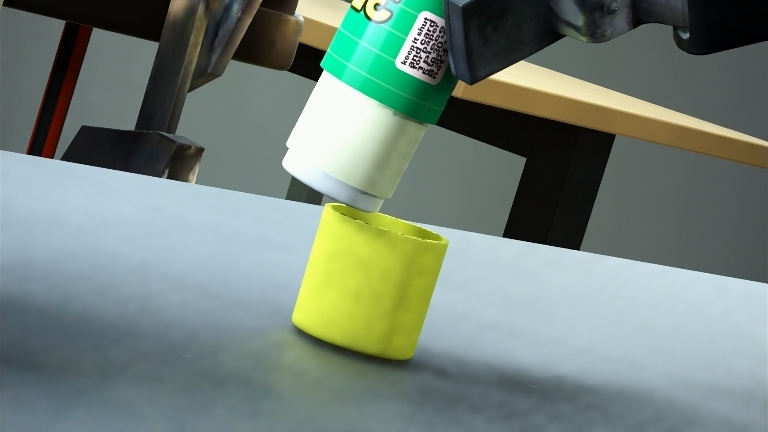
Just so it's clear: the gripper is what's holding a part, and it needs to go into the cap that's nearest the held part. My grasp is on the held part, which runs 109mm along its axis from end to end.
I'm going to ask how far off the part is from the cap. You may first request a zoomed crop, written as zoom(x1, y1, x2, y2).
zoom(90, 0, 520, 430)
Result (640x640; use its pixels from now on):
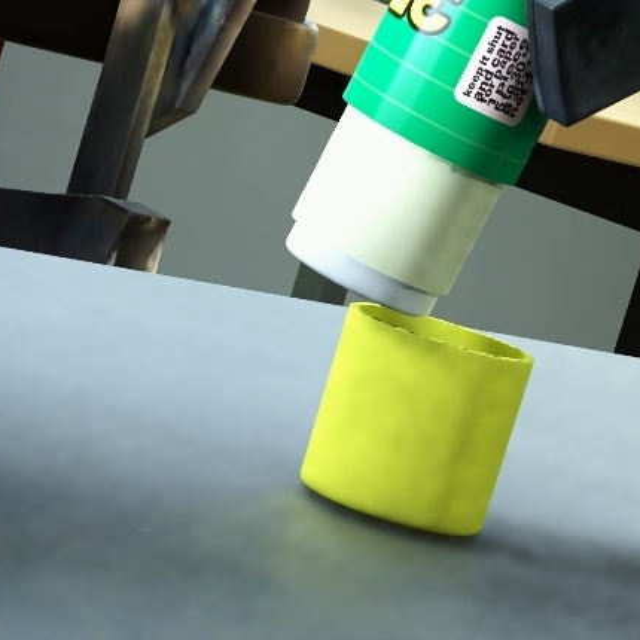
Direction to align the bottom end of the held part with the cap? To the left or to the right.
right
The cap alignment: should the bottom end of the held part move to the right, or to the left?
right
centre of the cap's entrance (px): (442, 331)
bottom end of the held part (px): (355, 281)
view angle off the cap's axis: 84 deg
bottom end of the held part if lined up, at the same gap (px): (451, 302)
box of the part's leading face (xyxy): [284, 243, 427, 320]
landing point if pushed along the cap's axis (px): (346, 310)
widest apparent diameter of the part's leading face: 161 px
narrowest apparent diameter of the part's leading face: 23 px
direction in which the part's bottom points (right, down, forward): [-0.46, 0.88, 0.14]
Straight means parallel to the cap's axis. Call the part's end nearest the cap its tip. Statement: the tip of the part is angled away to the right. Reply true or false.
false
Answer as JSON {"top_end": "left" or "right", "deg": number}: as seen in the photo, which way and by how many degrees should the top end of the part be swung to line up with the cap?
{"top_end": "left", "deg": 10}
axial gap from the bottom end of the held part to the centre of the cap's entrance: 4.7 mm
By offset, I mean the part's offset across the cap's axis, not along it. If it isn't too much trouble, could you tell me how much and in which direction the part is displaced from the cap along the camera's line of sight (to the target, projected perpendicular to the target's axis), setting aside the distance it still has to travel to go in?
11.3 mm toward the camera
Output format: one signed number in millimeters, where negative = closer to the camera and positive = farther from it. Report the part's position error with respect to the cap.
-11.3
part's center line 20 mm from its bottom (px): (414, 167)
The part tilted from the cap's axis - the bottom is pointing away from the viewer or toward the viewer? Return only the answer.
away
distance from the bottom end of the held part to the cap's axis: 19.0 mm
